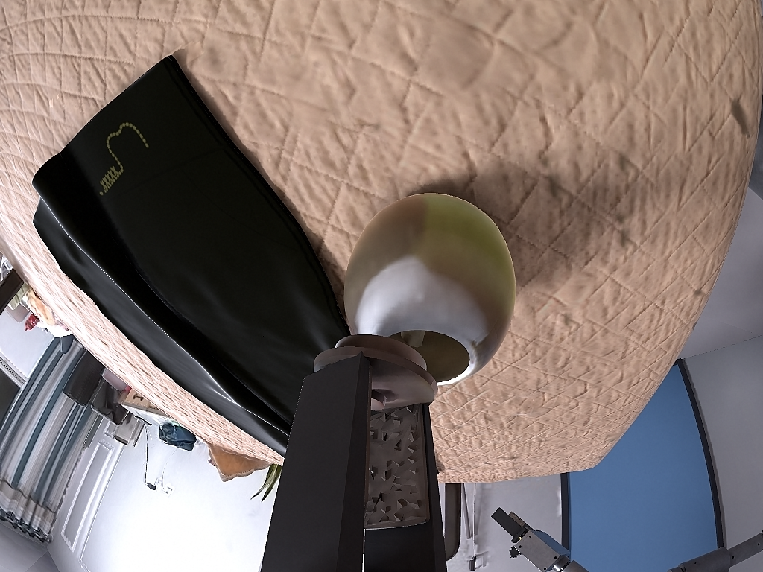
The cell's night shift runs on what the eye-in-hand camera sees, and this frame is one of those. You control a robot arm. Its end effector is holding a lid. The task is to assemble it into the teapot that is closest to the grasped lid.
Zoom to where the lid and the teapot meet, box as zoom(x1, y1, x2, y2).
zoom(200, 180, 510, 490)
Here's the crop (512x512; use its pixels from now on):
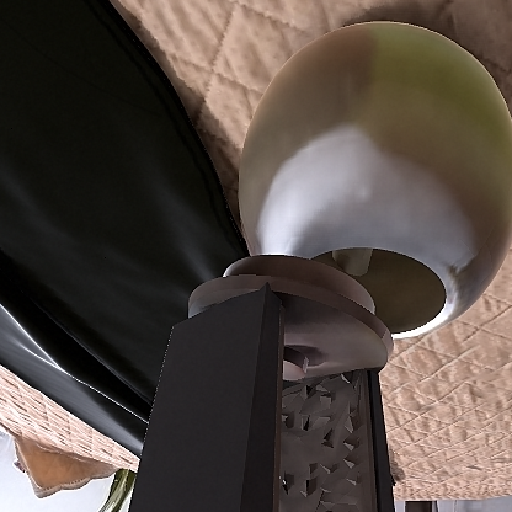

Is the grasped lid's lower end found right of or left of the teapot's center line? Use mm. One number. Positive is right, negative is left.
-16.7

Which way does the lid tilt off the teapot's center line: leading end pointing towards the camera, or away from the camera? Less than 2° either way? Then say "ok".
towards

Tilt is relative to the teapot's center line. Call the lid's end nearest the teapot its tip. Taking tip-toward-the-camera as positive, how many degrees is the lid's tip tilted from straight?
3.0 degrees

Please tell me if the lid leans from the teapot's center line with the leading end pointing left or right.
right

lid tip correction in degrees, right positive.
-2.3

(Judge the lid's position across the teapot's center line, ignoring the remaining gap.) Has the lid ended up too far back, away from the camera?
No

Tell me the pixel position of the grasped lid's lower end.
(297, 300)

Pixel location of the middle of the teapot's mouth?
(368, 296)

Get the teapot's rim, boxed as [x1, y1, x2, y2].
[291, 247, 445, 334]

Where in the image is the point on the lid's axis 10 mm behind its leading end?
(287, 338)

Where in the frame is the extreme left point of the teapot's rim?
(291, 284)

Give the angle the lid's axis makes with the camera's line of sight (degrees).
61.0

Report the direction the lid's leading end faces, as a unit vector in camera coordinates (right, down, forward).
[0.21, -0.71, 0.67]

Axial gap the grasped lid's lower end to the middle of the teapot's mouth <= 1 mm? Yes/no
no

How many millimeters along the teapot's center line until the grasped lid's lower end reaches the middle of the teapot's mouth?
11.5 mm

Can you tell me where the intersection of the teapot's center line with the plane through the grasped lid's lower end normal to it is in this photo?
(364, 335)

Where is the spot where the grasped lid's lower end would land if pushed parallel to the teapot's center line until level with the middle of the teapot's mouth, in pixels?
(305, 260)

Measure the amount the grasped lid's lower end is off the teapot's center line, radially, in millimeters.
20.1

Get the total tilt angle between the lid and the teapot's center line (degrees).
3.8
